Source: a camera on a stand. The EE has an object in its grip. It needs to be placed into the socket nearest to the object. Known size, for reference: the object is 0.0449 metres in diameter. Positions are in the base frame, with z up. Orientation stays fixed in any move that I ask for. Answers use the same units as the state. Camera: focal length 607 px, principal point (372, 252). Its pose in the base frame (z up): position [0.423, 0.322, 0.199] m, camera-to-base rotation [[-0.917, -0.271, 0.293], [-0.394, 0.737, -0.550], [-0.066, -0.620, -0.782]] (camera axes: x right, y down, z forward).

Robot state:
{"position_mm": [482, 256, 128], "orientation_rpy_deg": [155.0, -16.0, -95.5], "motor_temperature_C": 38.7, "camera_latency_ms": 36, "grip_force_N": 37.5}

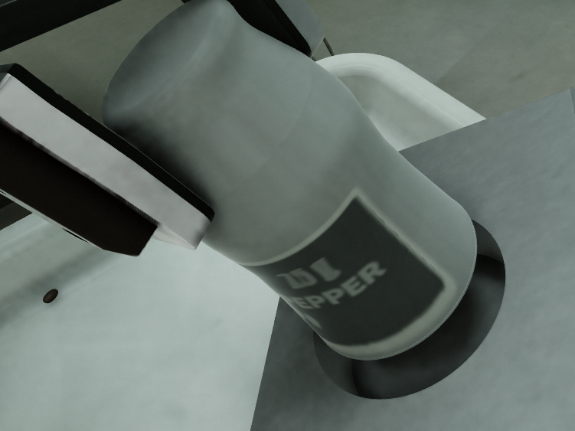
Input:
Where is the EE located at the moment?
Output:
[482, 256, 128]
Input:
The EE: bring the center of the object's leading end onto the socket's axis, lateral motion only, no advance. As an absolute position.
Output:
[477, 262, 129]
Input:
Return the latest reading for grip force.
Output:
37.5 N
